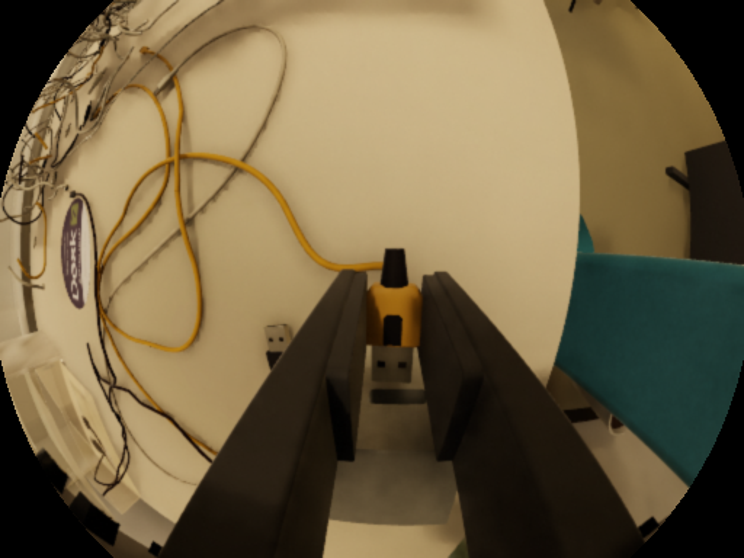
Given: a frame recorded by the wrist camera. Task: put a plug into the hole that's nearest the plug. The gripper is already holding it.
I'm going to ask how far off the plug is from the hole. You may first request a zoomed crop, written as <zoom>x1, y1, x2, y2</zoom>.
<zoom>260, 210, 480, 430</zoom>
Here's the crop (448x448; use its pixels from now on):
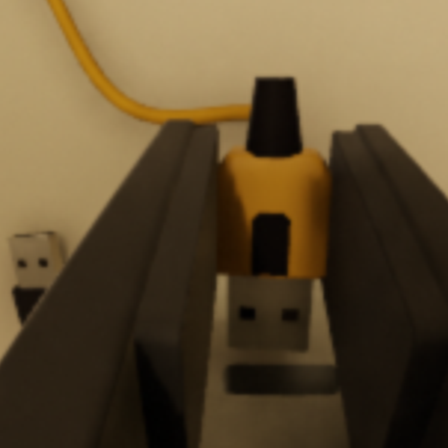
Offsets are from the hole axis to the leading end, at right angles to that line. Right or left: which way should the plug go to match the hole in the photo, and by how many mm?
Right, 2.0 mm
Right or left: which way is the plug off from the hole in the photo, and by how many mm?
Left, 2.0 mm
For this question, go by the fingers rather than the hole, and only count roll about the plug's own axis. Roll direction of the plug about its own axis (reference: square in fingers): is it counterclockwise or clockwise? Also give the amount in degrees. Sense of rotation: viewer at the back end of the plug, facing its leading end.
clockwise, 6°
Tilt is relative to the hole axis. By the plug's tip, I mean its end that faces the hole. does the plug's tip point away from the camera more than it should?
yes
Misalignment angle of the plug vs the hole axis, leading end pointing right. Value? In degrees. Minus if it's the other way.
-2
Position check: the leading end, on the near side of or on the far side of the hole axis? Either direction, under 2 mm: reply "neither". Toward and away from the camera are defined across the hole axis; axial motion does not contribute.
far side
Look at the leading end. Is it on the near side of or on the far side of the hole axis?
far side
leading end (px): [268, 343]
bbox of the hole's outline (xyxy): [218, 362, 343, 395]
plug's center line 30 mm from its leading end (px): [274, 145]
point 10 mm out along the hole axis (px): [282, 319]
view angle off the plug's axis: 59°
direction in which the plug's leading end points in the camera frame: [0.00, 0.99, 0.17]
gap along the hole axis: 4.6 mm
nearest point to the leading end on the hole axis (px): [281, 352]
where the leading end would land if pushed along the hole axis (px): [268, 369]
